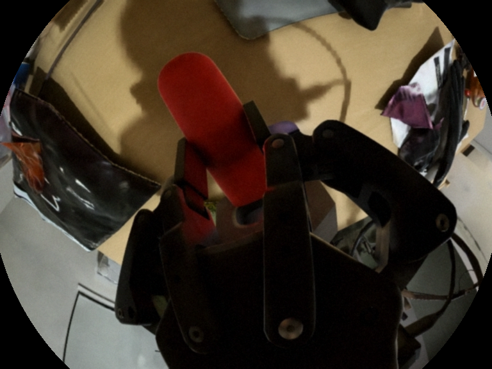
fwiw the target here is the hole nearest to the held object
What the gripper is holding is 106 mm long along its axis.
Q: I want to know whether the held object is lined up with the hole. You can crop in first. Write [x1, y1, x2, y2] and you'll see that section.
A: [120, 40, 380, 300]
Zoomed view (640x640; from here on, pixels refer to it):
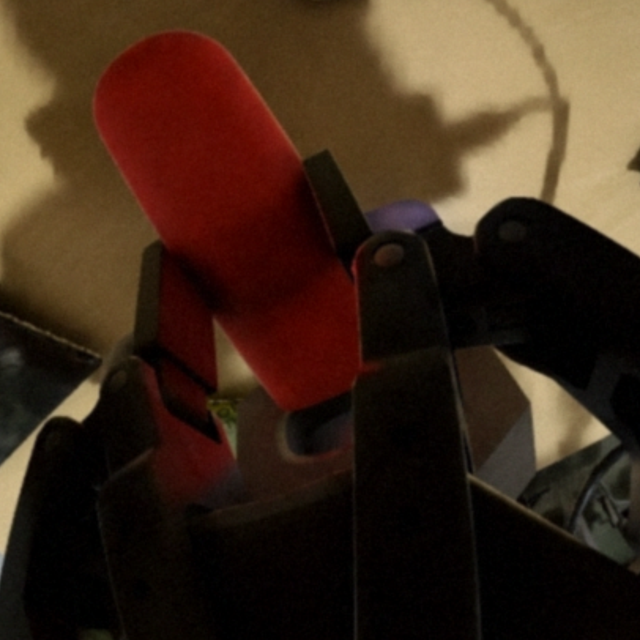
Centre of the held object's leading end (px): [337, 372]
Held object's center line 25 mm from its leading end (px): [300, 312]
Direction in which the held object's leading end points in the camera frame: [0.44, 0.68, 0.58]
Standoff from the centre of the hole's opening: 2.1 mm
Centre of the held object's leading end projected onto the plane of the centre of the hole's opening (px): [340, 377]
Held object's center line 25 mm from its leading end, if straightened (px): [302, 311]
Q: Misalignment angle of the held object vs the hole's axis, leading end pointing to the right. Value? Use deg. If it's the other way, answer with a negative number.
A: 1
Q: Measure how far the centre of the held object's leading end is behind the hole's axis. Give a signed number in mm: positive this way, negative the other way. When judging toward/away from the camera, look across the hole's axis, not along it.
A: 15.0
